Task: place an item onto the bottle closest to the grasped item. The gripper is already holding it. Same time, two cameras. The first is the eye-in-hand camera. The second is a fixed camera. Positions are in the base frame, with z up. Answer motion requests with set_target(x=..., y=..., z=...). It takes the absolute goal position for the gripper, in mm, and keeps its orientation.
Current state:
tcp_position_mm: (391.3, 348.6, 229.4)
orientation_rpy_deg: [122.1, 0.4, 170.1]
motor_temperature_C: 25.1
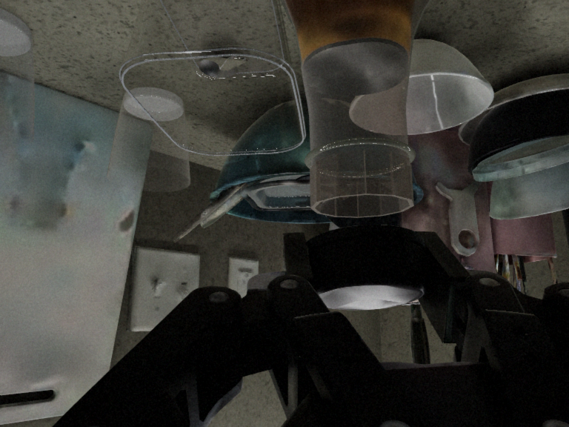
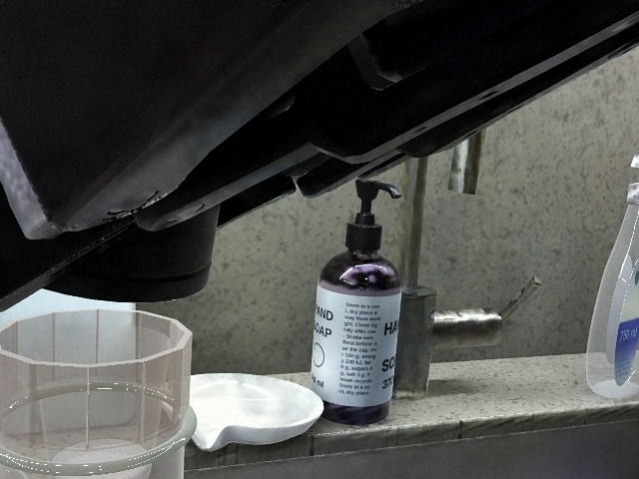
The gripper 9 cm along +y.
set_target(x=391.3, y=438.6, z=229.4)
